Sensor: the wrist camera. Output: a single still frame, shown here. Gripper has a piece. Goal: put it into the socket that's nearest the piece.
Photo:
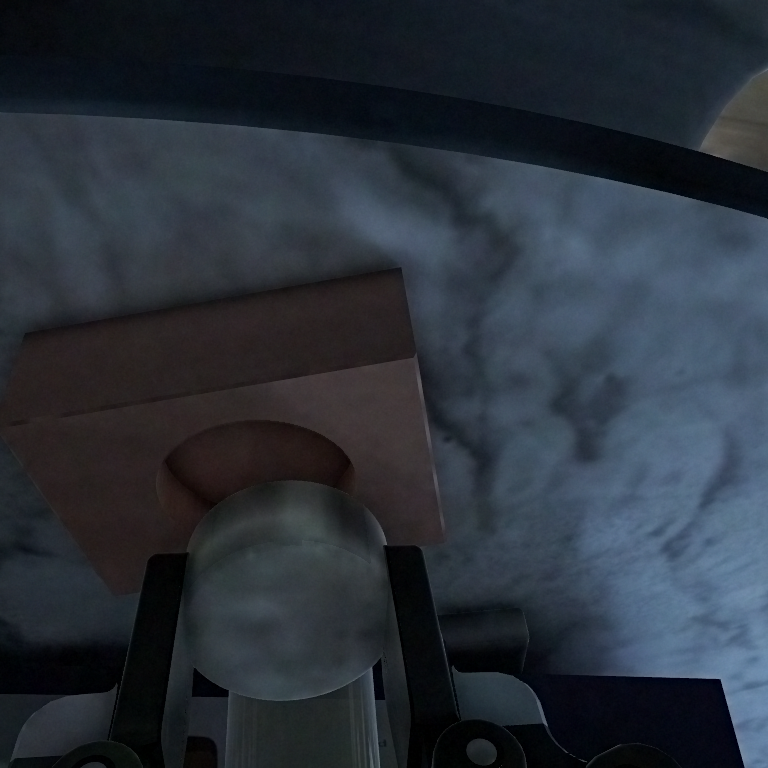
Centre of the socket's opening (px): [258, 489]
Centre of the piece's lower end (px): [288, 561]
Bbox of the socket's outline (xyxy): [156, 420, 356, 548]
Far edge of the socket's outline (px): [258, 548]
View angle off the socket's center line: 50°
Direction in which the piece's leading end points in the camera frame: [-0.12, -0.49, 0.87]
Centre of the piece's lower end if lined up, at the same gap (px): [256, 543]
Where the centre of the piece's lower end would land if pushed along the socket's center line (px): [287, 508]
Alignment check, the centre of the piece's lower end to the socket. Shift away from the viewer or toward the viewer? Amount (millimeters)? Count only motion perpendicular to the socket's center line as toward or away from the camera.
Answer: 5.7 mm toward
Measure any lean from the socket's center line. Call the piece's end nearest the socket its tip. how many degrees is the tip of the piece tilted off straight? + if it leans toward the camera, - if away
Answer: -14°
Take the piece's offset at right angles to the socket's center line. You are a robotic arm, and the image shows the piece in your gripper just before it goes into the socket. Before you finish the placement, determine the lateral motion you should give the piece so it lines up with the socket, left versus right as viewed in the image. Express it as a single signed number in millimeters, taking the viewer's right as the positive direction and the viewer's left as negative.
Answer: -5.7 mm
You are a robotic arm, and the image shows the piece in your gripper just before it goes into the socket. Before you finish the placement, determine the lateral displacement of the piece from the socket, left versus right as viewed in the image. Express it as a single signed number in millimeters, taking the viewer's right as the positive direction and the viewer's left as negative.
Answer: +5.7 mm
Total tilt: 14°
